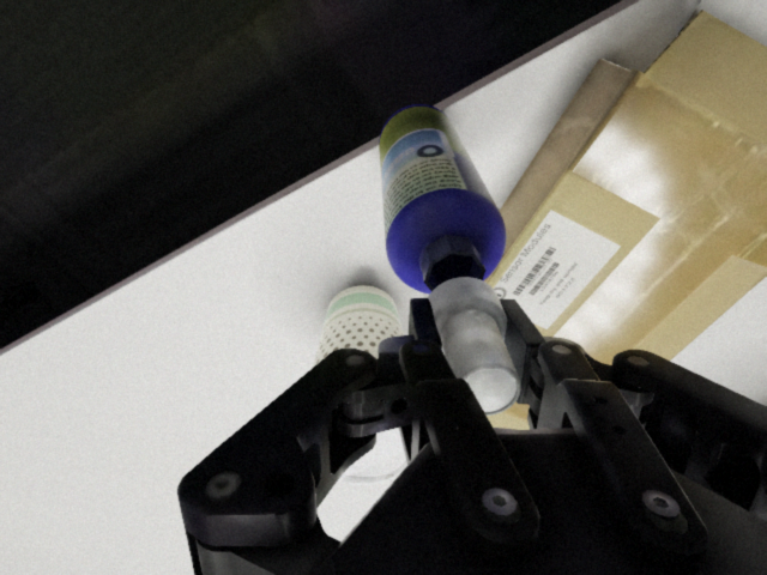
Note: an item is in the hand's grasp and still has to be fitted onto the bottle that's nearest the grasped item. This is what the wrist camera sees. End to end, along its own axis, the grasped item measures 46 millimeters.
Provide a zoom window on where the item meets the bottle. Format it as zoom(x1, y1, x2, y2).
zoom(270, 230, 560, 520)
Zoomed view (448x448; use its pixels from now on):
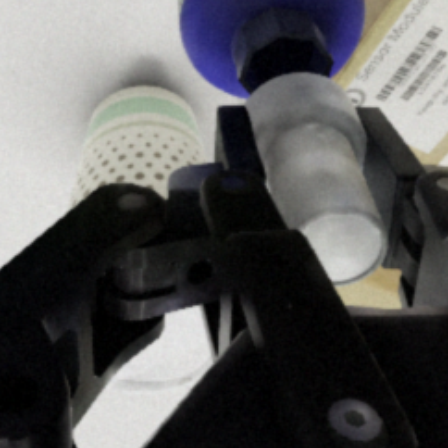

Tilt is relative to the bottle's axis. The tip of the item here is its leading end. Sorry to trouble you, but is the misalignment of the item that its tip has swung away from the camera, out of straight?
Yes

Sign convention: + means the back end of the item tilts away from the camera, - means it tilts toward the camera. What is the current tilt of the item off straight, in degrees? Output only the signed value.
-8.4

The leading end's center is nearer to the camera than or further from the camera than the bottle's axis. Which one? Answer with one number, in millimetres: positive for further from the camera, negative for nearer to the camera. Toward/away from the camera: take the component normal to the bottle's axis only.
9.8
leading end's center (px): (296, 124)
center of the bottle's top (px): (286, 71)
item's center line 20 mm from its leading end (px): (312, 171)
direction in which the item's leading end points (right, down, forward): [-0.02, -0.46, 0.89]
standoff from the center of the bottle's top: 8.7 mm
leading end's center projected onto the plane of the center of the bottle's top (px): (289, 103)
